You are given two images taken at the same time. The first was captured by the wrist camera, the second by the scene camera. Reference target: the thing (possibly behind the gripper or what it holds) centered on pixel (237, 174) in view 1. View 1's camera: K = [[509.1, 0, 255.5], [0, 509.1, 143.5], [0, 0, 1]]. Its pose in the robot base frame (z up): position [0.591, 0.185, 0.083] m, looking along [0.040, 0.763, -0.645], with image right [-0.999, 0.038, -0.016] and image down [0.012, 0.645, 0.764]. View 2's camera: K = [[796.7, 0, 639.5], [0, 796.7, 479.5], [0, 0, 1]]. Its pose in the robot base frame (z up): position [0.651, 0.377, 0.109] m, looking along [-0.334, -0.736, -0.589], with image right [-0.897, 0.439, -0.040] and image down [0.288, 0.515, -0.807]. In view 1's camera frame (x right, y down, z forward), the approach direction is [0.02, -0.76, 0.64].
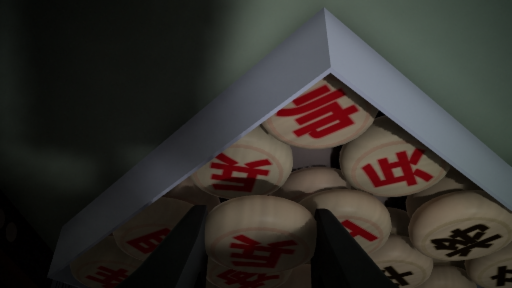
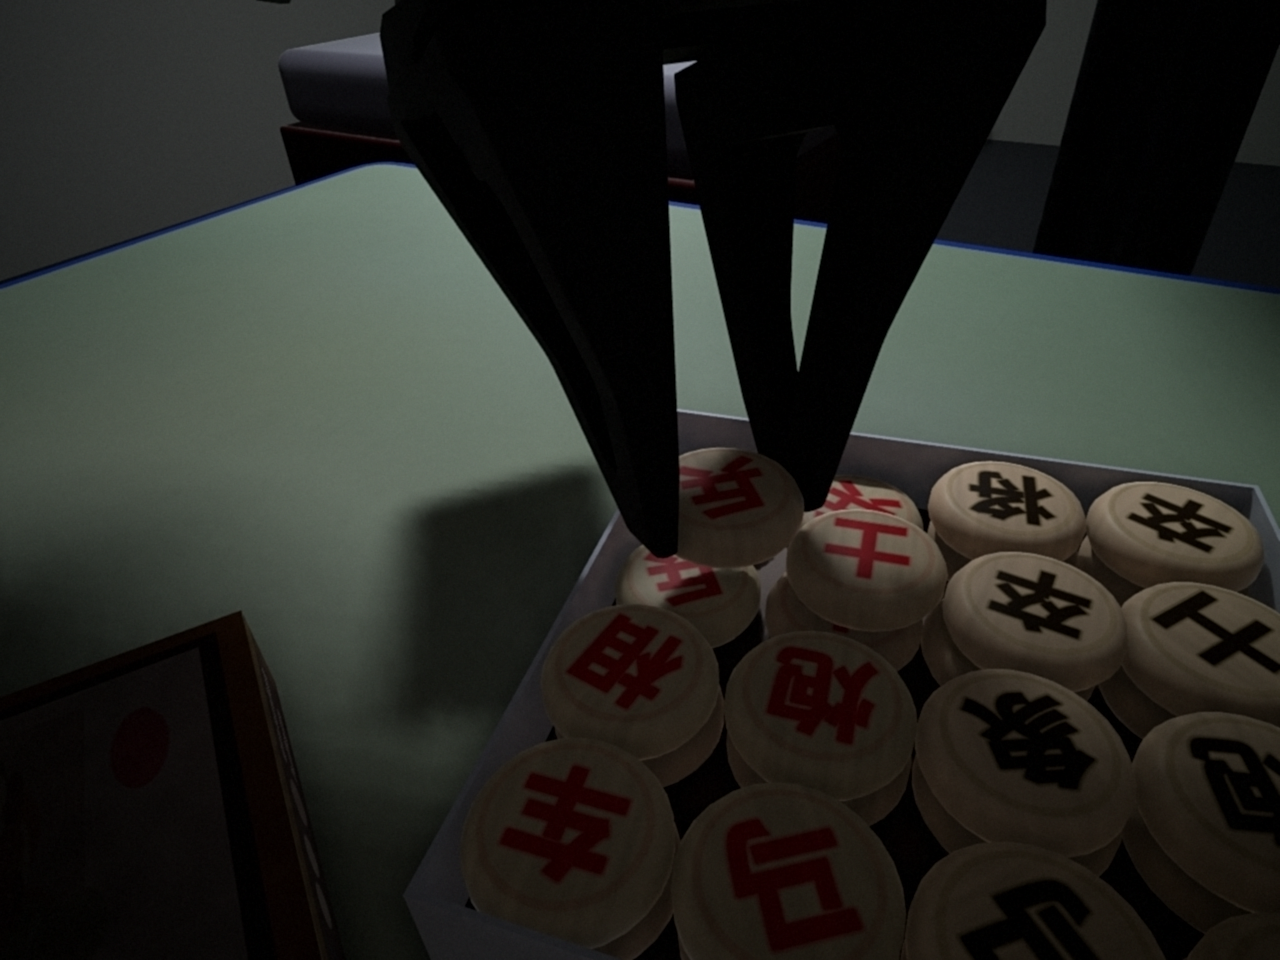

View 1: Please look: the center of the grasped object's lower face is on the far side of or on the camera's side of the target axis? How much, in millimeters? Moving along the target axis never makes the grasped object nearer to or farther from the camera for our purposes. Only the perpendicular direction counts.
Far side, 2.4 mm
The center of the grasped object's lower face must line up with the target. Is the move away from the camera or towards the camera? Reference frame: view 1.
Towards
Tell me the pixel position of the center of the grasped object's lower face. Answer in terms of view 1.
[260, 221]
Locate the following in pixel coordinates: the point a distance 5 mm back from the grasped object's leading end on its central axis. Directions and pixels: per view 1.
[260, 240]
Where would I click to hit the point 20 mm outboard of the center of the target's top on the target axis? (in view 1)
[234, 248]
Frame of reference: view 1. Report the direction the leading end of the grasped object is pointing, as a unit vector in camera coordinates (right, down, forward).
[0.02, -0.78, 0.63]
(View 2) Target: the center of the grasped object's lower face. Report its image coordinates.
[722, 523]
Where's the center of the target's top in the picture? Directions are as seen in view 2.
[687, 572]
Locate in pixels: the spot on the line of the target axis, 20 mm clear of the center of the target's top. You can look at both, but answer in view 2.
[686, 484]
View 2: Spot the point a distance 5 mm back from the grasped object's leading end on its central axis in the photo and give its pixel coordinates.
[723, 500]
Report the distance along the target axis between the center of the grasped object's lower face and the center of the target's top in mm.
11.5 mm
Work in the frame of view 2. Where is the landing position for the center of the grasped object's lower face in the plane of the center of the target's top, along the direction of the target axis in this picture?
[721, 572]
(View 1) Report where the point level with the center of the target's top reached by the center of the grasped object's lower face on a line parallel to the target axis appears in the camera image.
[261, 180]
